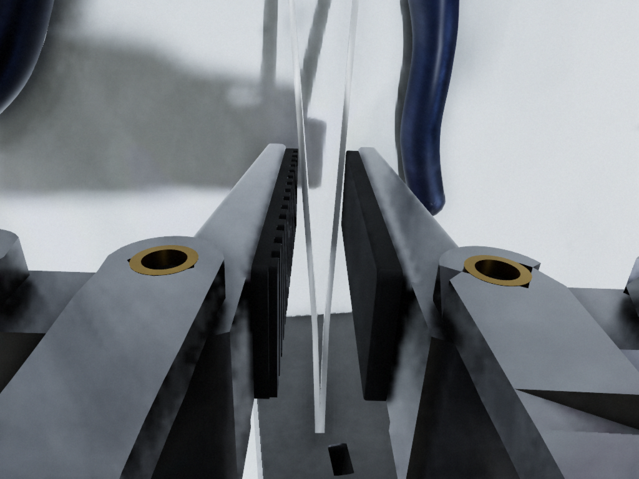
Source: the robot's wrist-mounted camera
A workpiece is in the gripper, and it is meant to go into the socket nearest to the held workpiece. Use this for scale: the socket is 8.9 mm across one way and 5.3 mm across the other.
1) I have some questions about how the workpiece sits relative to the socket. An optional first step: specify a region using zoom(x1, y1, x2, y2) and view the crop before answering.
zoom(210, 289, 400, 479)
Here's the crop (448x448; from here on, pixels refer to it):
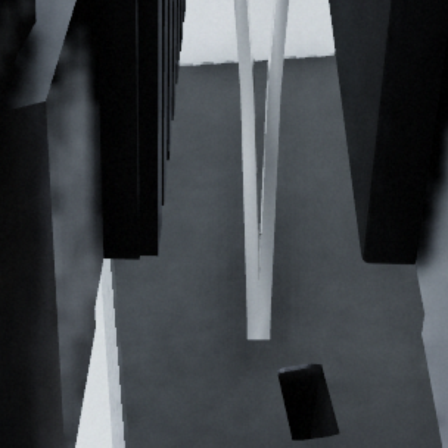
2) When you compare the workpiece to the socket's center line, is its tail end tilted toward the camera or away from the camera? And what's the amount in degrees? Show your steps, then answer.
Leading end at (258, 324)
30 mm back along its center line: (260, 79)
If it were straight, that would be at (277, 132)
The difference has a component of 63.1 px away from the camera
At about 6.35 px/mm, that's 63.1 / 6.35 = 9.9 mm
Its tail end leans asin(9.9 / 30) = 19° that way, so its leading end points toward the camera
So: away, 19°
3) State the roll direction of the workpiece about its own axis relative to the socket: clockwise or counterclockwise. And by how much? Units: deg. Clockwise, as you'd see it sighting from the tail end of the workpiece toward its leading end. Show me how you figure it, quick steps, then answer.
Across its leading end, its midline runs from (247, 323) to (269, 324)
Matched to the socket, that would run from (247, 325) to (269, 322)
So it's rolled about 12° clockwise
So: clockwise, 12°
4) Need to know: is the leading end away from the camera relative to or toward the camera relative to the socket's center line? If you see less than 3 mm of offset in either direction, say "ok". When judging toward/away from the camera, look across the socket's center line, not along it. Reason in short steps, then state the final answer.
Leading end at (258, 324), socket at (307, 400)
Gap along the axis ≈ 3.2 mm
Pushed straight in, it lands at (256, 341)
Its miss has a component of 50.4 px away from the camera
Scale that way ≈ 7.8 px/mm
Offset = 50.4 / 7.8 = 6.5 mm
So: away
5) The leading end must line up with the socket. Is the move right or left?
right
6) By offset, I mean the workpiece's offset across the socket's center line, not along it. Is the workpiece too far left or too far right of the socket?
left
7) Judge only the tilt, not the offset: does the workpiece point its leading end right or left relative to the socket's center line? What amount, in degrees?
right, 5°
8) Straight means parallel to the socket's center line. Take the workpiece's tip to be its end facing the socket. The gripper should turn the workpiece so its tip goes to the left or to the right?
So the tip goes to the left.
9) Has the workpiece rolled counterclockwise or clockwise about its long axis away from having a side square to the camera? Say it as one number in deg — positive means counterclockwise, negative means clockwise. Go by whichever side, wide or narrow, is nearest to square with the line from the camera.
0
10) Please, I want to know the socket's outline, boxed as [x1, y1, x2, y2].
[276, 362, 340, 441]
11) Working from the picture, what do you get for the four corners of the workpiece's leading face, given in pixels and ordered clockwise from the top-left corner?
(247, 307), (269, 307), (270, 341), (247, 341)
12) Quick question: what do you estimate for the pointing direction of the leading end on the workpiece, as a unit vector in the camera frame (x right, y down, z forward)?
[-0.01, 0.99, 0.17]
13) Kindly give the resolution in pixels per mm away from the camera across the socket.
8.2
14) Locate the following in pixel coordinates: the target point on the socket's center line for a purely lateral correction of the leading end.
(309, 382)
